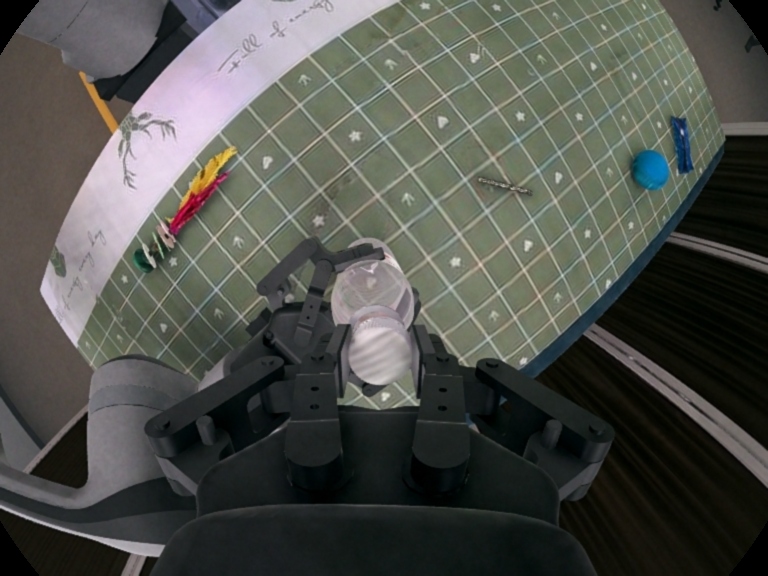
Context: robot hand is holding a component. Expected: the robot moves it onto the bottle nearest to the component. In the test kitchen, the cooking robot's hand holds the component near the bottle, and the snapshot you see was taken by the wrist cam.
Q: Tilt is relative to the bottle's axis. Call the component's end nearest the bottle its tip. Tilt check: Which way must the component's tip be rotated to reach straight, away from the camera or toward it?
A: The tip must be rotated 5.8° toward the camera.

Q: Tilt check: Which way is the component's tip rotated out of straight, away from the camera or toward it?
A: The tip is rotated 5.8° away from the camera.

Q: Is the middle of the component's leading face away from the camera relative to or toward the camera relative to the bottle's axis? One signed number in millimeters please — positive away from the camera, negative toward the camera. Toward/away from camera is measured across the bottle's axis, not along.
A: 0.4
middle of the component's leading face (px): (380, 345)
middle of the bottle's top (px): (375, 333)
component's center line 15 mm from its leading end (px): (380, 356)
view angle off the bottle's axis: 24.5°
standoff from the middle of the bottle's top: 14.9 mm
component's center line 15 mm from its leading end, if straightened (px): (383, 359)
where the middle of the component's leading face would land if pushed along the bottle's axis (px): (379, 333)
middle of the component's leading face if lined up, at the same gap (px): (377, 344)
